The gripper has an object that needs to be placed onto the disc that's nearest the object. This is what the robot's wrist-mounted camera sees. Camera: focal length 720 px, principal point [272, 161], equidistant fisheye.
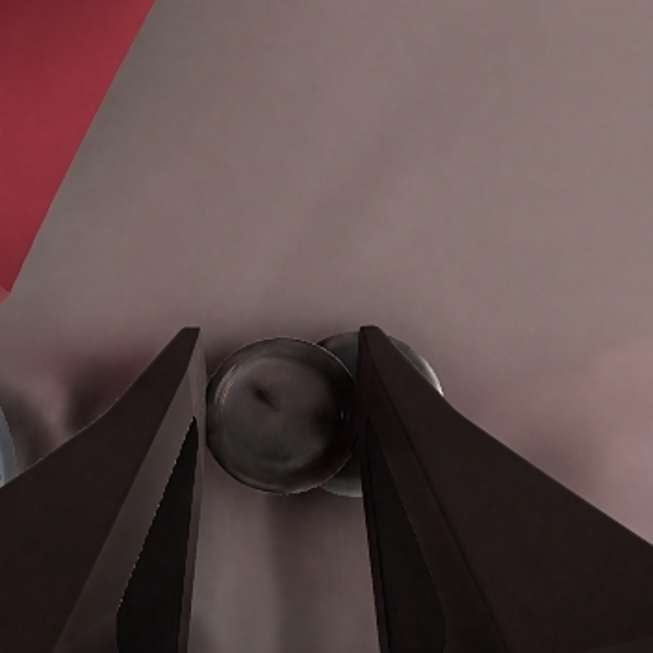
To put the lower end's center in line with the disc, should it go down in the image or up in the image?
up
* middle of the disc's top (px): [360, 411]
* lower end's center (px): [281, 416]
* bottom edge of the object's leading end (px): [281, 494]
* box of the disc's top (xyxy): [275, 330, 444, 494]
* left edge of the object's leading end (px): [202, 415]
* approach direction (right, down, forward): [0.09, 0.49, 0.87]
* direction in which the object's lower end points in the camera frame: [0.02, 0.48, 0.87]
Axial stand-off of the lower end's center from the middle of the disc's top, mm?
Hard to tell when looking along the axis: roughly 0 to 9 mm. A side view would help.
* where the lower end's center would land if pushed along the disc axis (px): [283, 419]
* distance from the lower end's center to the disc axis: 13.3 mm
